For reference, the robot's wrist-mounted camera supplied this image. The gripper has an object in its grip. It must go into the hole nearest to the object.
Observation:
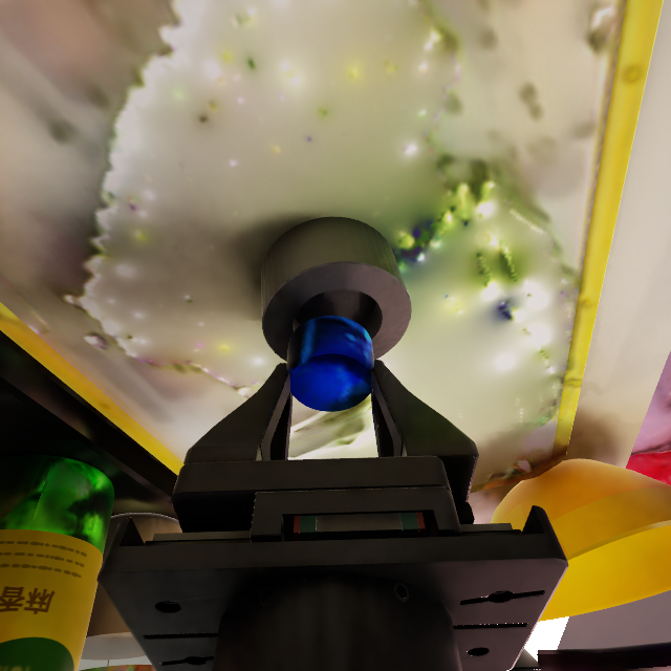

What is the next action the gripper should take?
Swing the object's back end 5.3° right and 6.6° farther from the camera, pivoting on its leading end. Shift the object 5.2 mm right and 8.9 mm closer to the camera. Then slide it straight in.
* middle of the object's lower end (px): [330, 349]
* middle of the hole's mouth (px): [338, 323]
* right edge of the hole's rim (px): [382, 316]
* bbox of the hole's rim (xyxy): [292, 288, 382, 354]
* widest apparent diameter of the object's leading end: 84 px
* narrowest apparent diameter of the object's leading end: 63 px
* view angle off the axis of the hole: 44.5°
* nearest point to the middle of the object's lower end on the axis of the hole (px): [339, 333]
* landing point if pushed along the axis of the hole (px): [328, 339]
